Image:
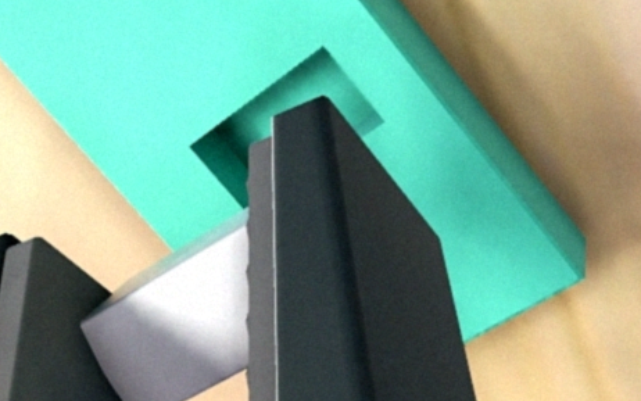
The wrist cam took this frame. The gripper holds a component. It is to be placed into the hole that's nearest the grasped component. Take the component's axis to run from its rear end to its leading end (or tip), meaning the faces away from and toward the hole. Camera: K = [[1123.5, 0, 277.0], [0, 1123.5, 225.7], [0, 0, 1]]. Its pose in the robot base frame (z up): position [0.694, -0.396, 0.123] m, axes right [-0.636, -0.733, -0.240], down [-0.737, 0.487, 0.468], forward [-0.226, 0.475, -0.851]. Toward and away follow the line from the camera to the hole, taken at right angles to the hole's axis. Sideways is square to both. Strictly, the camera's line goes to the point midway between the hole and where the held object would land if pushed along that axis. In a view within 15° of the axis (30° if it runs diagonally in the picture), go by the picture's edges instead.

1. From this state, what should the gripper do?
Tilt the component's rear end 7° right and 8° farther from the camera, pivoting on its leading end. Twist it 4° counterclockwise, as seen from its rear end. Move the component 3 mm left and 2 mm farther from the camera. Then guide it straight in.
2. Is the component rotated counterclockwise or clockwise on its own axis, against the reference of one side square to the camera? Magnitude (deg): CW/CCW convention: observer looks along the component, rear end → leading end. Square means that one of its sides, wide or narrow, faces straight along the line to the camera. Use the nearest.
clockwise, 15°
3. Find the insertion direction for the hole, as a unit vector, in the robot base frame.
[0.00, 0.00, -1.00]
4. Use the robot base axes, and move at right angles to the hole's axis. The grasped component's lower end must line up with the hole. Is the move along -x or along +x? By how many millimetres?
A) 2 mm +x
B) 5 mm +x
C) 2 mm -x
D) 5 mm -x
A
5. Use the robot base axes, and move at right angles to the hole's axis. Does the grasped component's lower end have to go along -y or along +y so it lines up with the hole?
+y
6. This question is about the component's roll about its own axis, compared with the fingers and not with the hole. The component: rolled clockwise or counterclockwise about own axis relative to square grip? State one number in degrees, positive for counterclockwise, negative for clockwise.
9
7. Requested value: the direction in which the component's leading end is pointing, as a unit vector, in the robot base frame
[-0.17, 0.07, -0.98]
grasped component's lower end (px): (243, 275)
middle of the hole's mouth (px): (284, 134)
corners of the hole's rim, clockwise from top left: (188, 146), (323, 45), (385, 121), (248, 215)
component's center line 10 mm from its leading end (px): (204, 317)
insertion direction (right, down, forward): [0.24, -0.47, 0.85]
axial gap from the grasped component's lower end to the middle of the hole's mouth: 31 mm
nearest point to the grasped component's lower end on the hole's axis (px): (202, 273)
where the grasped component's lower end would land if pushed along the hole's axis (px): (317, 134)
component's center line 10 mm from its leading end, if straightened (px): (211, 337)
